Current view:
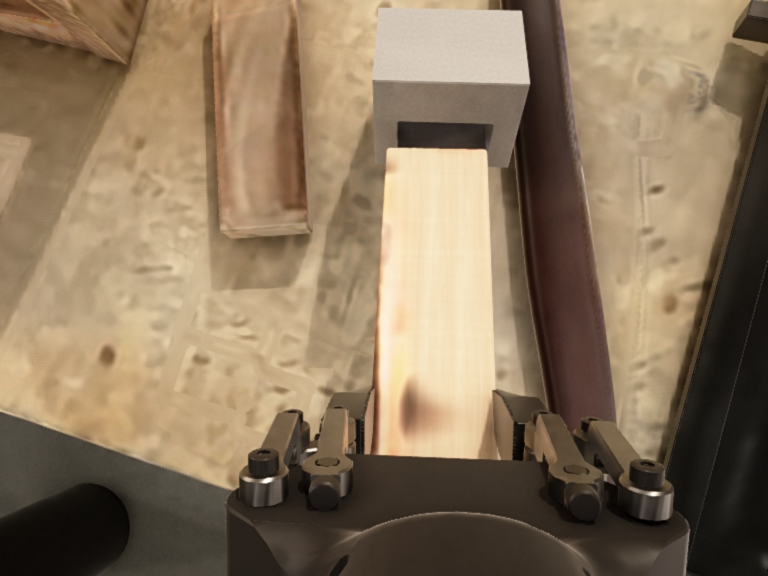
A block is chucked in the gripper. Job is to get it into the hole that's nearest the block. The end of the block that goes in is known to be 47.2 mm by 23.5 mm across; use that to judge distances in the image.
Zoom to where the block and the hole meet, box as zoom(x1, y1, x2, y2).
zoom(270, 20, 730, 480)
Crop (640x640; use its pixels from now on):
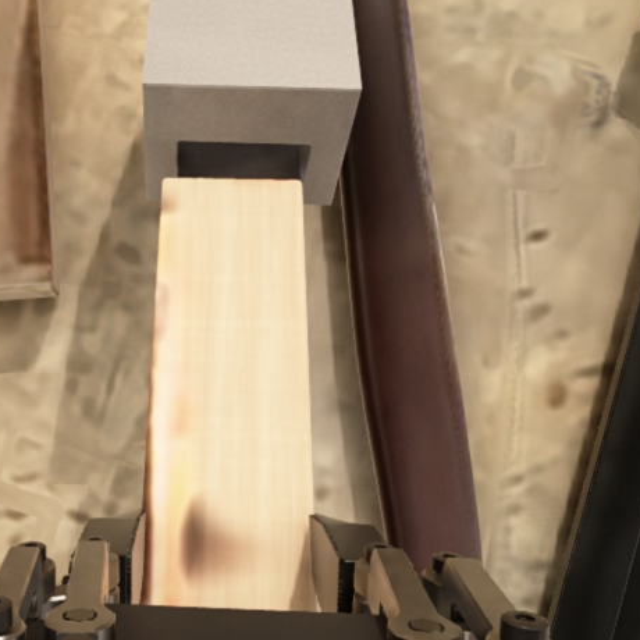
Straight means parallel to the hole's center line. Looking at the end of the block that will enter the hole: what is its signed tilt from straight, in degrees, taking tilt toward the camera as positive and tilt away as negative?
3°
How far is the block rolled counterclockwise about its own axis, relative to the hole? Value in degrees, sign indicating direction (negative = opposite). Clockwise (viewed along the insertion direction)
+2
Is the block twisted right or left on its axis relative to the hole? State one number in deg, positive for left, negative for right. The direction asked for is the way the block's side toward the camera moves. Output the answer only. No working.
+2
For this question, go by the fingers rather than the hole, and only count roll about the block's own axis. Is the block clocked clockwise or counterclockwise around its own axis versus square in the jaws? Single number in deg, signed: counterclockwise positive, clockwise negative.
0
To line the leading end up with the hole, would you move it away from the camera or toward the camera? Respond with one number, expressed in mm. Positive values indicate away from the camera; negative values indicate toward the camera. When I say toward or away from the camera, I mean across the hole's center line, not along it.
+4.5
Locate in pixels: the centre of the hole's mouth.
(241, 167)
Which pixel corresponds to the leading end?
(230, 199)
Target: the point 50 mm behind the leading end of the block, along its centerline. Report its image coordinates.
(228, 322)
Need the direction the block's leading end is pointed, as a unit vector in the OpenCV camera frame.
[0.05, -0.89, 0.45]
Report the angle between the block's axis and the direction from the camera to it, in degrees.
51°
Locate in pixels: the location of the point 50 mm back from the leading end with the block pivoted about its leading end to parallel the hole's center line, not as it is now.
(229, 318)
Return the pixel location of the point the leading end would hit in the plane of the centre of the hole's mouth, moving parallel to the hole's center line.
(230, 158)
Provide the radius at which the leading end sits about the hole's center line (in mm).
5.9 mm
